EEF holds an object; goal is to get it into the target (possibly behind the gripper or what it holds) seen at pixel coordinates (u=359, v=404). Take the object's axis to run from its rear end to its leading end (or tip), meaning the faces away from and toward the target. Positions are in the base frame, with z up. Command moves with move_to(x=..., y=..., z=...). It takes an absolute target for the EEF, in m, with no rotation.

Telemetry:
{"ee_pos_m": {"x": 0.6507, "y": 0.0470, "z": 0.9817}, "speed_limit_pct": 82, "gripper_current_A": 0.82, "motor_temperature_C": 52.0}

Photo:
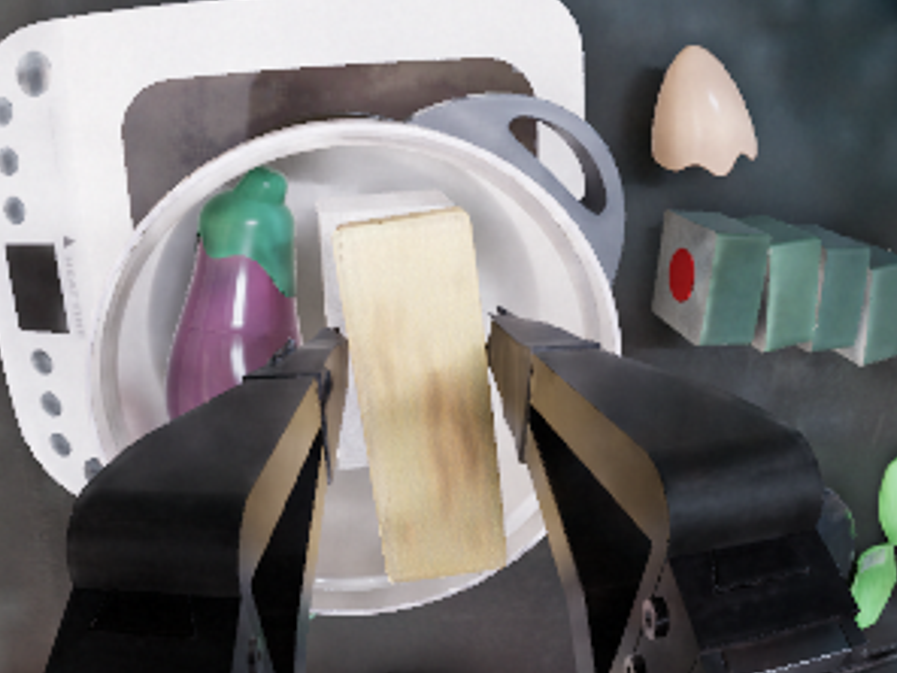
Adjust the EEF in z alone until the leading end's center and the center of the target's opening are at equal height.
move_to(x=0.6507, y=0.0470, z=0.9766)
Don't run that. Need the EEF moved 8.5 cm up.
move_to(x=0.6507, y=0.0470, z=1.0667)
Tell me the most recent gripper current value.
0.82 A
